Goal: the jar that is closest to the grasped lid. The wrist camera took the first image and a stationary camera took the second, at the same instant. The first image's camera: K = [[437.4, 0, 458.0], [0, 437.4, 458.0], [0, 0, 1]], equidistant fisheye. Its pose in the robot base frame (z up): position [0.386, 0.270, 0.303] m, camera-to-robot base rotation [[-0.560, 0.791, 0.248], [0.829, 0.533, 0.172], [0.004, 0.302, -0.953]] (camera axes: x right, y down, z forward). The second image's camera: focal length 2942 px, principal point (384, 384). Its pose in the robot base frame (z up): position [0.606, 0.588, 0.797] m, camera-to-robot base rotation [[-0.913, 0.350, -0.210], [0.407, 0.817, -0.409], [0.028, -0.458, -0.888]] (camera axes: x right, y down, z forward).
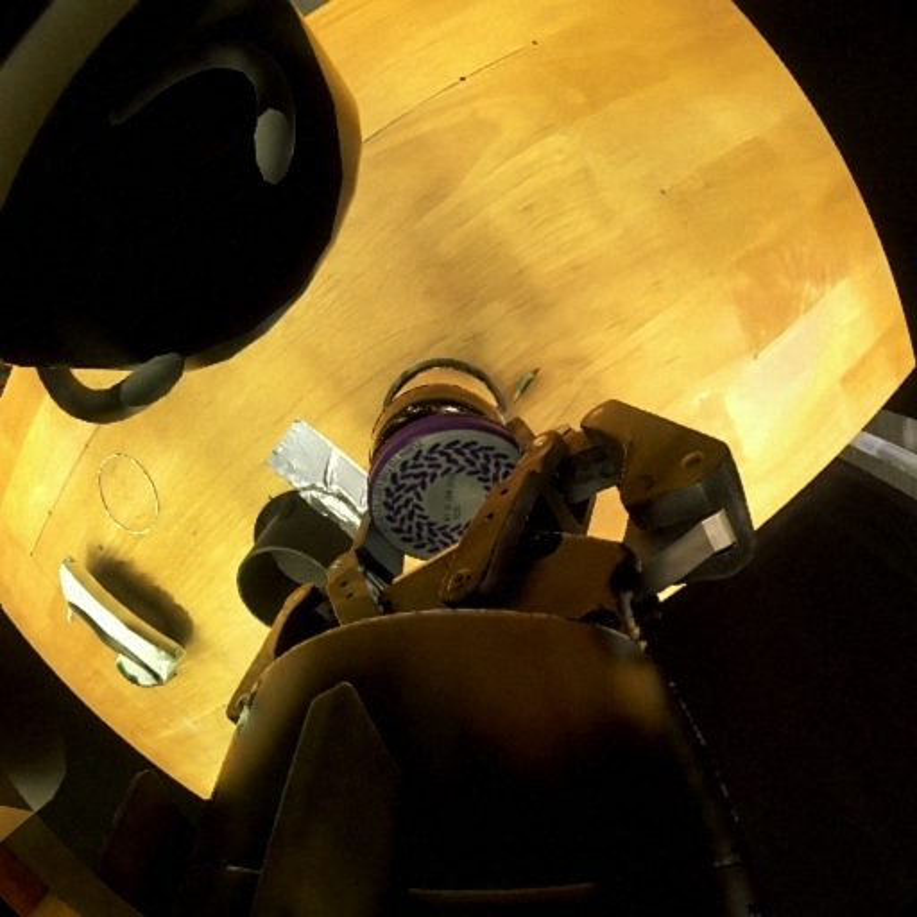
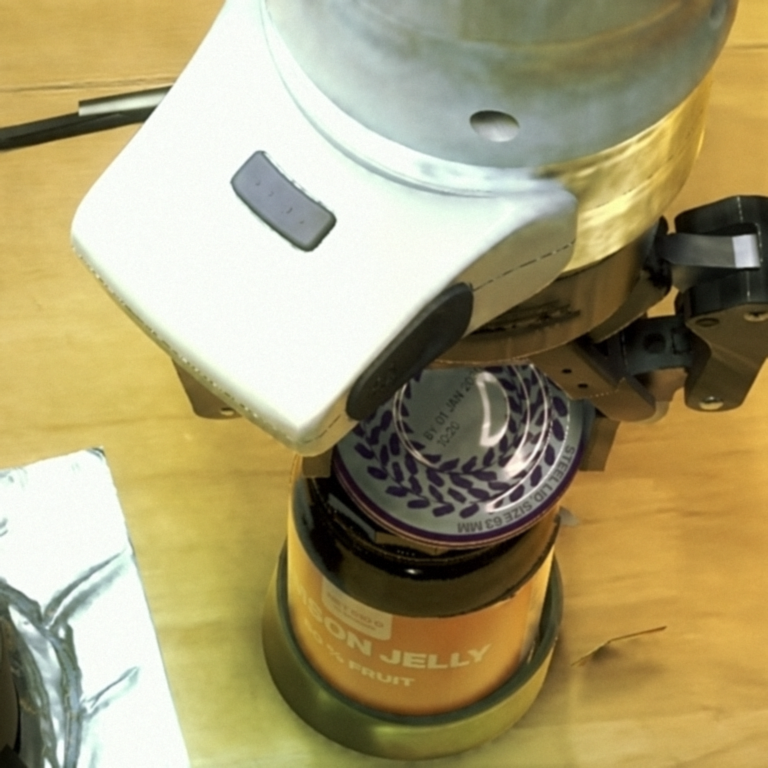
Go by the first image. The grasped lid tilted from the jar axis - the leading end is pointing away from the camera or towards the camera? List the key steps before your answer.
Leading end at (451, 488)
10 mm back along its center line: (455, 504)
If it were straight, that would be at (451, 498)
The difference has a component of 5.7 px away from the camera
At about 2.47 px/mm, that's 5.7 / 2.47 = 2.3 mm
Its back end leans asin(2.3 / 10) = 13° that way, so its leading end points towards the camera
Answer: towards

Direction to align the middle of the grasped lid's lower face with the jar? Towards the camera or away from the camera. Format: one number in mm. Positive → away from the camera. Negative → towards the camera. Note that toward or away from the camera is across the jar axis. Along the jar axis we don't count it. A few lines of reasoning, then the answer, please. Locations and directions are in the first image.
The first image: leading end at (451, 488), jar at (438, 479)
The second image: leading end at (455, 416), jar at (430, 436)
Let g be the gap along the axis, d the offset away from the first image's camera, and s the offset to the right in the first image
s ≈ 5.5 mm
In the first image it looks 3.0 mm out along the axis: 0.35 g + 0.94 d - 0.04 s = 3.0
In the second image it looks 5.5 mm out along the axis: 0.44 g - 0.77 d - 0.46 s = 5.5
Solving: g = 14.7 mm, d = -2.0 mm
Answer: 2.0

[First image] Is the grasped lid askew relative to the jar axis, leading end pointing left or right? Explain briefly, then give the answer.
Leading end at (451, 488)
10 mm back along its center line: (455, 504)
If it were straight, that would be at (451, 498)
The difference has a component of 4.5 px right
At about 2.69 px/mm, that's 4.5 / 2.69 = 1.7 mm
Its back end leans asin(1.7 / 10) = 10° that way, so its leading end points left
Answer: left
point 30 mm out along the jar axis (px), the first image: (435, 508)
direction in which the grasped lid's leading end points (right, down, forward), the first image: [-0.15, -0.52, 0.84]
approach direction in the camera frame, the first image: [0.00, -0.30, 0.95]
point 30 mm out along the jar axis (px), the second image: (435, 381)
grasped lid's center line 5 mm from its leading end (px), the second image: (456, 413)
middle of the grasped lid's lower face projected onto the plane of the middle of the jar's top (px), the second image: (452, 442)
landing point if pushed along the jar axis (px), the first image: (451, 476)

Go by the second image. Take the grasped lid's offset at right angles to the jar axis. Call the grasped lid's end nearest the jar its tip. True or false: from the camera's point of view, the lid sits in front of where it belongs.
True
